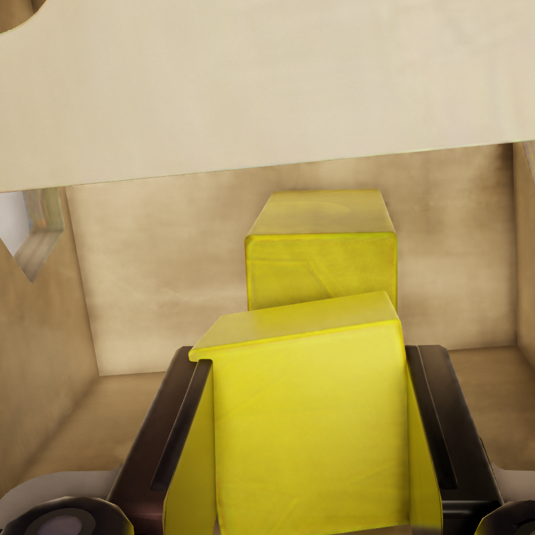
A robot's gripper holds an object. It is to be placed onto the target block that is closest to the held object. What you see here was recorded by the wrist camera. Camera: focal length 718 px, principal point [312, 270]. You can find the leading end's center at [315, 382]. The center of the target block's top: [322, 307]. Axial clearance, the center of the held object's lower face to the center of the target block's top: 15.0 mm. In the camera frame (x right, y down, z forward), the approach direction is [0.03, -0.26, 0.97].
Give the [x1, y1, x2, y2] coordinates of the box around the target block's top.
[242, 232, 398, 378]
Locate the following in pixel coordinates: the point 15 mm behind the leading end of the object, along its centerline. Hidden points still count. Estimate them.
[312, 409]
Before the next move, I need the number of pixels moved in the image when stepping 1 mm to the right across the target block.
5.2
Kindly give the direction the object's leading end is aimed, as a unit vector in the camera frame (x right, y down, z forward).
[0.03, -0.12, 0.99]
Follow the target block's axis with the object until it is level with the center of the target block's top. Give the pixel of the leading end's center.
[317, 351]
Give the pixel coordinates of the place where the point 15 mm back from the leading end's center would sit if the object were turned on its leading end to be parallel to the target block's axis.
[312, 422]
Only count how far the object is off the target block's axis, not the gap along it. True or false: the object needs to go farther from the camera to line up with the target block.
False
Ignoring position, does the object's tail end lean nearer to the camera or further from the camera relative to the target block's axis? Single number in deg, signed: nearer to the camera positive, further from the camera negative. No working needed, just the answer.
8.4
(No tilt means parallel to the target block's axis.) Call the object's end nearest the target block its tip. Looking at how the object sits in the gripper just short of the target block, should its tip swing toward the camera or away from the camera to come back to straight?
Its tip should swing 8.4° toward the camera.
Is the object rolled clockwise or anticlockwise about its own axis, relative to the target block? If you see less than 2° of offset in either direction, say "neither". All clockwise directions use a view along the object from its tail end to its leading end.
Anticlockwise
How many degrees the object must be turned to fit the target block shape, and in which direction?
7.7° clockwise
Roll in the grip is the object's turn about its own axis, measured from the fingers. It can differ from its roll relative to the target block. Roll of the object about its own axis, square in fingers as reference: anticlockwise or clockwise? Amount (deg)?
8.9° anticlockwise
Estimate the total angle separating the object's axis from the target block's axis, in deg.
8.4
